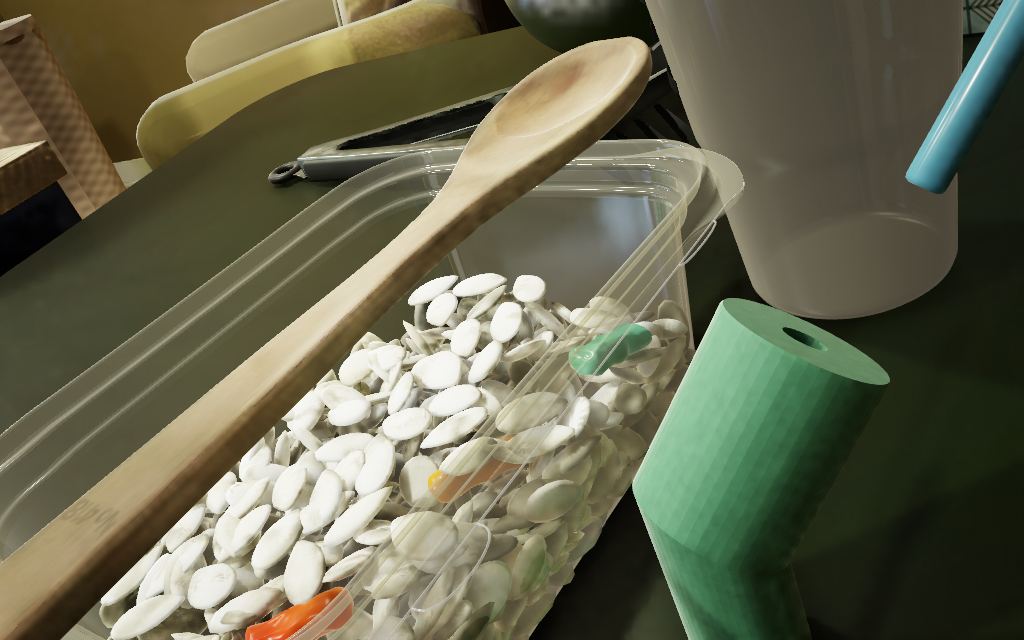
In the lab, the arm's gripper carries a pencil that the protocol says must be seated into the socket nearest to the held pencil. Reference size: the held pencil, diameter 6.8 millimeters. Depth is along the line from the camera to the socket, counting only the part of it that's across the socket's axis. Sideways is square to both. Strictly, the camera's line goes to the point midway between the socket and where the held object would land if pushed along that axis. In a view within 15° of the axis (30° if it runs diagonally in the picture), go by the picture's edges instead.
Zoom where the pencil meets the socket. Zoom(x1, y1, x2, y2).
zoom(494, 0, 1024, 530)
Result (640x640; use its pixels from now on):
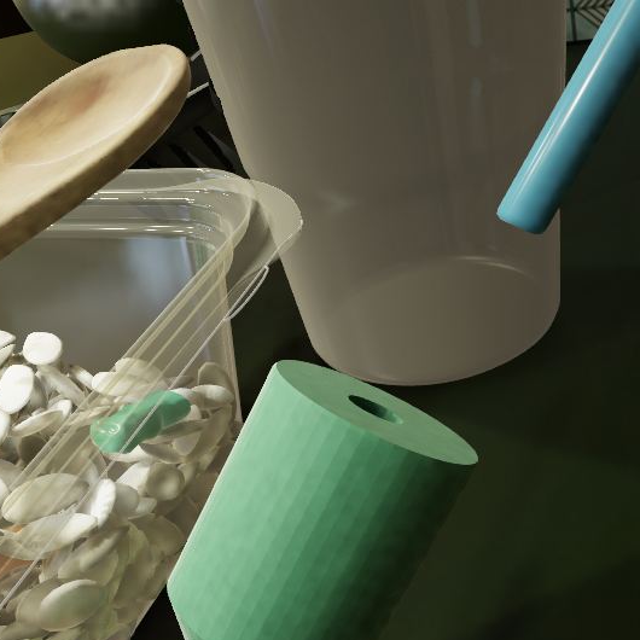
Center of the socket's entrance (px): (375, 409)
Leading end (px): (517, 227)
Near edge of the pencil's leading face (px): (517, 228)
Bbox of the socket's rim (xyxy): [347, 395, 402, 423]
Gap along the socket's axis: 30.5 mm
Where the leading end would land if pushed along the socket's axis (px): (411, 422)

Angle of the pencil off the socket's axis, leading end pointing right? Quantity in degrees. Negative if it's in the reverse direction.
-1

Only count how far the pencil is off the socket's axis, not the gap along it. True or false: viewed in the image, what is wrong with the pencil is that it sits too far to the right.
True

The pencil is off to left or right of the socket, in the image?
Right

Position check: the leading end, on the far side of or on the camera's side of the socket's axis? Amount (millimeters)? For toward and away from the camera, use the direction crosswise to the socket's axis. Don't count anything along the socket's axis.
3.2 mm to the far side

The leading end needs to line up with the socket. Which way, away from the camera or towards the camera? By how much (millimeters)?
3.2 mm towards
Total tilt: 2°
